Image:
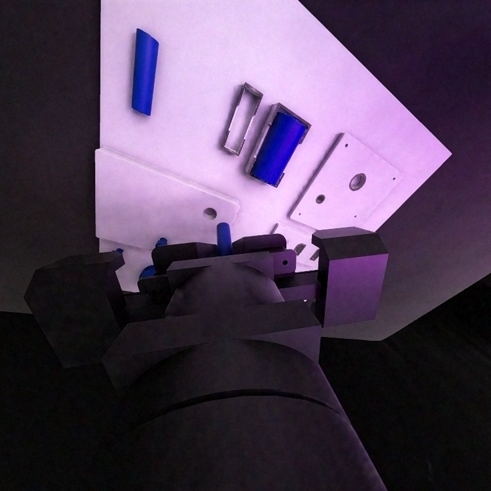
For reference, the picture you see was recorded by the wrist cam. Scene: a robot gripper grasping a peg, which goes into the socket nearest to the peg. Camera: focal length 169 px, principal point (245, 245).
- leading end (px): (223, 227)
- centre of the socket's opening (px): (209, 214)
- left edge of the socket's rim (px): (202, 213)
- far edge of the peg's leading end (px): (222, 232)
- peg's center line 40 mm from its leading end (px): (225, 252)
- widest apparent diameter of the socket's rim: 14 px
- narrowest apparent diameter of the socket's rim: 12 px
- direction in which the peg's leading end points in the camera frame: [-0.14, -0.74, 0.66]
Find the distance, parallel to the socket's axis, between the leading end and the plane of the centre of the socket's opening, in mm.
Unclear at this size: probably 14 to 37 mm. A closer look would help.
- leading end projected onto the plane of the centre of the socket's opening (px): (222, 219)
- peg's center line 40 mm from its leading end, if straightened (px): (224, 246)
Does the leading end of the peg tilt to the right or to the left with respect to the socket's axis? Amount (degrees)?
left, 2°
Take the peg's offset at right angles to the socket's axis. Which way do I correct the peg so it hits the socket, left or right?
left
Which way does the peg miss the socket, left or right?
right
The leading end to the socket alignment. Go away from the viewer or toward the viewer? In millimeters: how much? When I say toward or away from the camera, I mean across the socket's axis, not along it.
toward, 7.2 mm
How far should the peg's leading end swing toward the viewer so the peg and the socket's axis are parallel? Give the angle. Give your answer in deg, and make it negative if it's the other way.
-12
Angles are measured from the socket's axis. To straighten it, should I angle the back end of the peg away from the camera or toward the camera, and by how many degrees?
Toward the camera, 12 degrees
